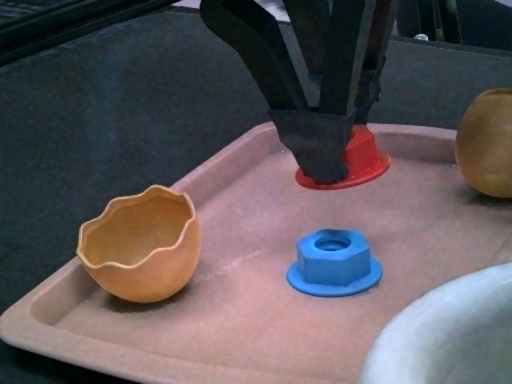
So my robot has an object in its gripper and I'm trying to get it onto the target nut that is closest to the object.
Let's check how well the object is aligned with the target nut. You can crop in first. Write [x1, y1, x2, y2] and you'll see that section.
[240, 110, 430, 300]
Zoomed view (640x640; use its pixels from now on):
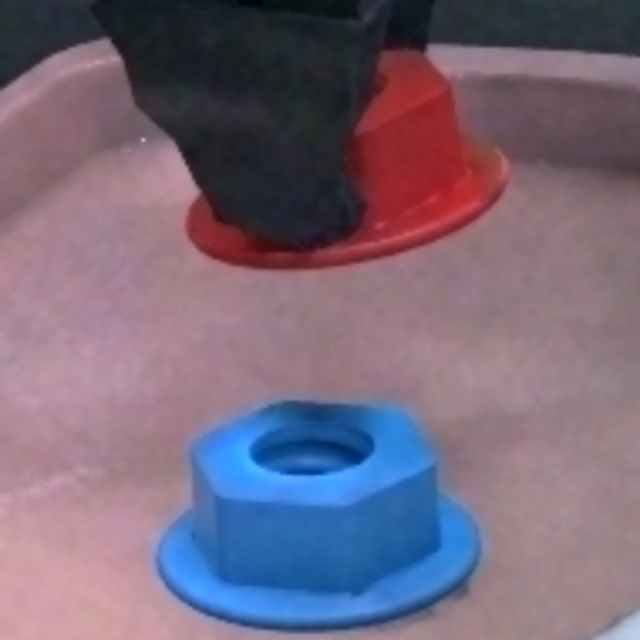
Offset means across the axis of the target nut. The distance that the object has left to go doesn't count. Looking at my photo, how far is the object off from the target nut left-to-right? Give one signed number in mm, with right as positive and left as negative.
+5.4 mm
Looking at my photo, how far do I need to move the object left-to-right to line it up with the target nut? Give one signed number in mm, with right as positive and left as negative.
-5.4 mm
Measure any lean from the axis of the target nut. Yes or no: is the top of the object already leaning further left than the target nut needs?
yes
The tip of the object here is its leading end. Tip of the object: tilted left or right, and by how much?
Right by 7.1°
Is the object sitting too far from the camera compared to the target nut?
Yes
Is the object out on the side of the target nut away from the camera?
Yes
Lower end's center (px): (348, 207)
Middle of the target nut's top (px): (311, 447)
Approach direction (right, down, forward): [0.08, 0.92, 0.39]
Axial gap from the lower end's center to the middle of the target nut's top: 21.8 mm
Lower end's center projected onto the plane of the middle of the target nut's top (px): (359, 396)
